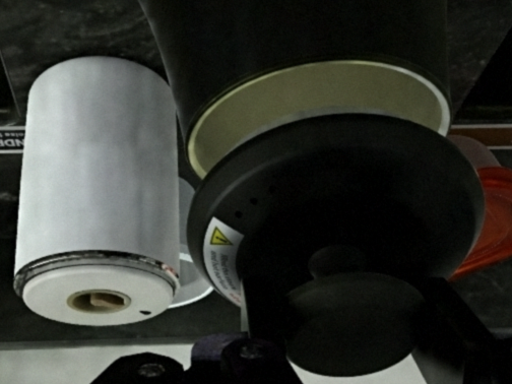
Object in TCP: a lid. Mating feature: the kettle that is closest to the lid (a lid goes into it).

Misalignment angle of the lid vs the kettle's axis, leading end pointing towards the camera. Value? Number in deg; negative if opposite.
-16
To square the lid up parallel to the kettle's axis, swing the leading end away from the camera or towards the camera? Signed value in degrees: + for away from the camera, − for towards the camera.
-16
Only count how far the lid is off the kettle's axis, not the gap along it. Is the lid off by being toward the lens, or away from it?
Toward the lens, 5.6 mm.
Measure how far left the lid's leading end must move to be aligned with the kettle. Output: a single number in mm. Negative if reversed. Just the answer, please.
0.6
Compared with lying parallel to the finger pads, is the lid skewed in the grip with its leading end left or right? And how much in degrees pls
0 degrees
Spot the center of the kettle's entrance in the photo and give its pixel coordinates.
(315, 145)
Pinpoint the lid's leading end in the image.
(326, 201)
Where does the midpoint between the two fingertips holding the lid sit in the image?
(341, 309)
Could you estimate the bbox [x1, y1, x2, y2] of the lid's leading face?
[206, 104, 450, 277]
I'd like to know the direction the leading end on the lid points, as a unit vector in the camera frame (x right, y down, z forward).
[0.01, -0.72, 0.70]
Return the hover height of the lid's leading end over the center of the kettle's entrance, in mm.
22.8
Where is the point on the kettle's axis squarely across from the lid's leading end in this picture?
(325, 210)
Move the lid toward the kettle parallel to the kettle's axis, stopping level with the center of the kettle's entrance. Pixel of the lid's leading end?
(316, 135)
